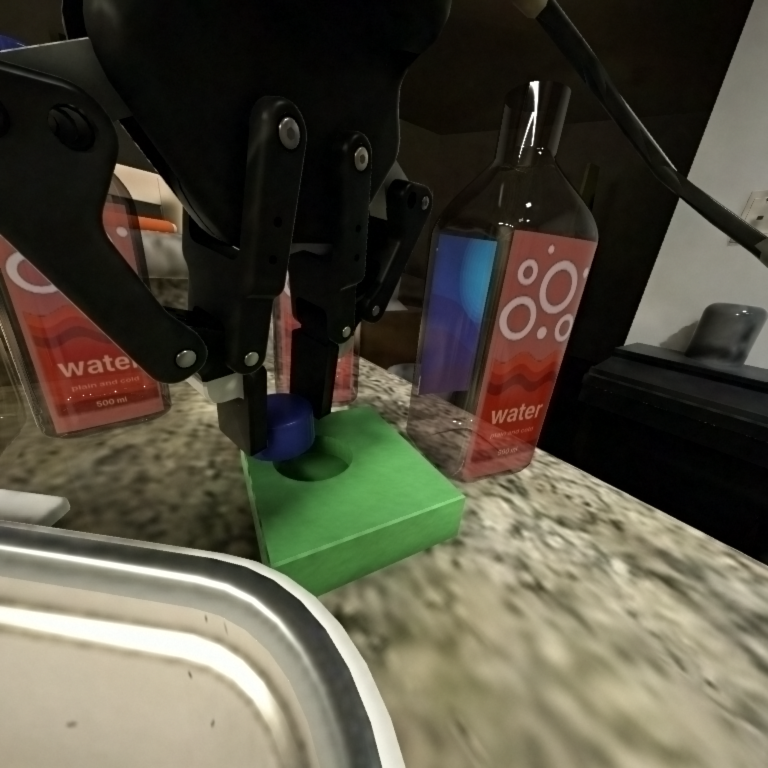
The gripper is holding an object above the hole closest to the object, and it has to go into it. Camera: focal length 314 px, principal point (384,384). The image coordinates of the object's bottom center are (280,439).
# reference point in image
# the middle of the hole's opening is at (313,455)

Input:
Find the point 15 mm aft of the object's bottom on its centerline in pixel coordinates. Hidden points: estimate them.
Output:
(277,411)
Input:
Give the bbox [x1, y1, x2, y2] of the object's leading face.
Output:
[243, 420, 314, 461]
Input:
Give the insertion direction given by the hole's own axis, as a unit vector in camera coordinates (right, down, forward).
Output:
[-0.08, 0.93, 0.36]
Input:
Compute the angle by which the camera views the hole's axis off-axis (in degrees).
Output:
55 degrees
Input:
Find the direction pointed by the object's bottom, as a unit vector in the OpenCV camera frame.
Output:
[-0.06, 0.90, 0.43]
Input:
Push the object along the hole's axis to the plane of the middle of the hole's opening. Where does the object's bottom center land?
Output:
(280,445)
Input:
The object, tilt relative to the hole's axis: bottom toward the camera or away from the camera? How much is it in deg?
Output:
Away, 4 degrees
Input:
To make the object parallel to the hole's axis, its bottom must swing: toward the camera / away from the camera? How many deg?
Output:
Toward, 4 degrees
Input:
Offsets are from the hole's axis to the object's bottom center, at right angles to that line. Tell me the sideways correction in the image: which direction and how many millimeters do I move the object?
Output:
Right, 14.5 mm
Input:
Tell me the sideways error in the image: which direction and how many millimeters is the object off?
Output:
Left, 14.5 mm
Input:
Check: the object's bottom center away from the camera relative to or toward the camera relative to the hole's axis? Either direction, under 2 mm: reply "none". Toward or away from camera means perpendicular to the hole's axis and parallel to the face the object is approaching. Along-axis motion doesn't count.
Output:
Away
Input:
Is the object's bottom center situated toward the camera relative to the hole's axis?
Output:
No
